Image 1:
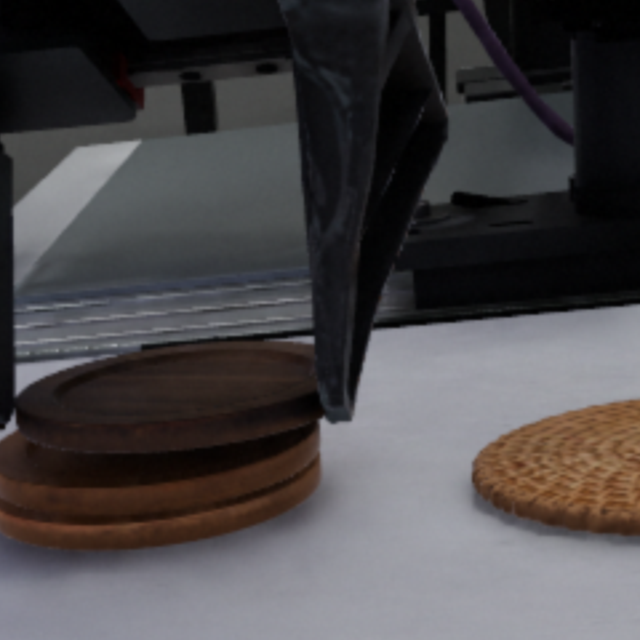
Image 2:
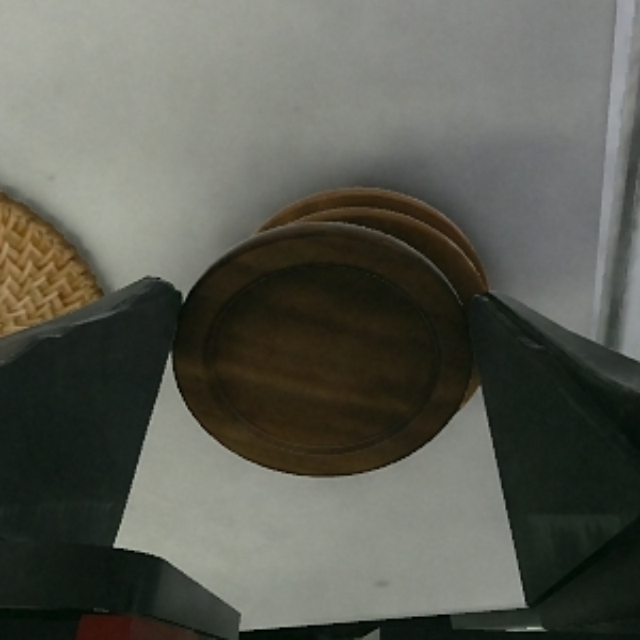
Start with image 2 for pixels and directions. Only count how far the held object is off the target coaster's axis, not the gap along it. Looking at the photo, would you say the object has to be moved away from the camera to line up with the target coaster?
Yes
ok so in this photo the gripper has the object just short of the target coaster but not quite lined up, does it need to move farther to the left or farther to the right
farther to the right
